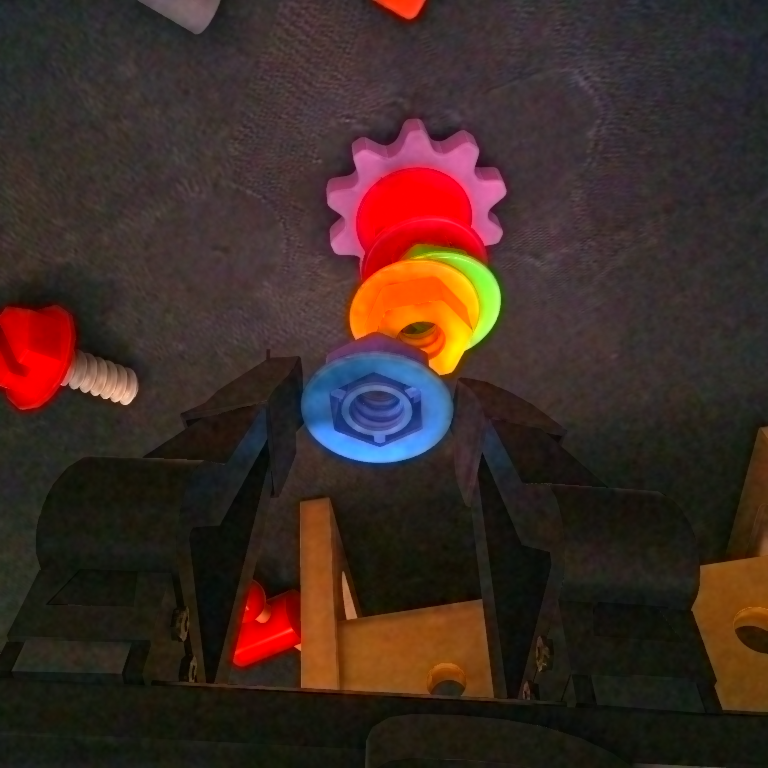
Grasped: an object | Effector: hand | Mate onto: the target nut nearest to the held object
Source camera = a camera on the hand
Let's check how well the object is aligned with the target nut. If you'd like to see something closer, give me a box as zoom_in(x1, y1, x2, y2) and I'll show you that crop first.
zoom_in(170, 180, 480, 490)
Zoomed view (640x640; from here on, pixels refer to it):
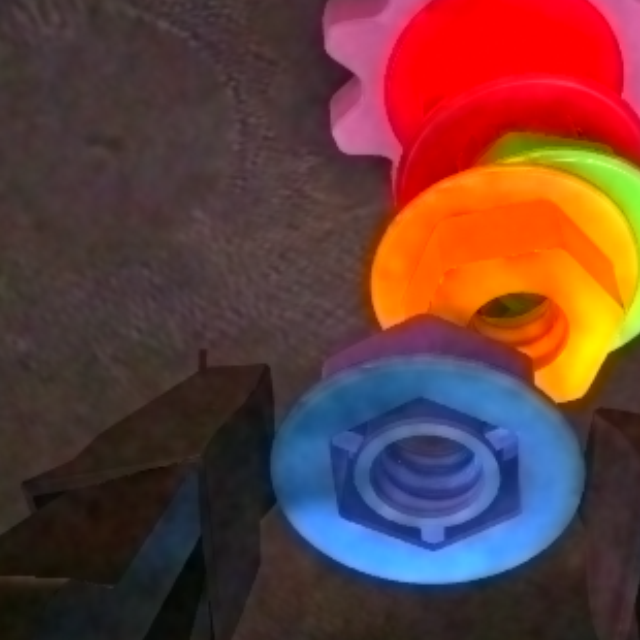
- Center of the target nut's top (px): [517, 336]
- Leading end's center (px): [431, 404]
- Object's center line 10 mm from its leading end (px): [428, 463]
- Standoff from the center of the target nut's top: 11.9 mm
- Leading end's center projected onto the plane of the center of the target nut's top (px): [422, 340]
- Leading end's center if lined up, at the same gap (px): [530, 399]
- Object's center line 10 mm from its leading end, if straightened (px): [438, 462]

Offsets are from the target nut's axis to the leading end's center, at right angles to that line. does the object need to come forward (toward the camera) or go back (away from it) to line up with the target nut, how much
back, 1.8 mm

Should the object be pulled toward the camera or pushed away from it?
pushed

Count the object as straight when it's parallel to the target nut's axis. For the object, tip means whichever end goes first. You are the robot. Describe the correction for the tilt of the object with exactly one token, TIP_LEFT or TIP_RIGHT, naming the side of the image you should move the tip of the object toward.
TIP_LEFT

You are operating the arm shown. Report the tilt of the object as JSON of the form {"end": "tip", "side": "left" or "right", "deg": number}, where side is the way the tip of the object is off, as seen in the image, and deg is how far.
{"end": "tip", "side": "right", "deg": 6.8}
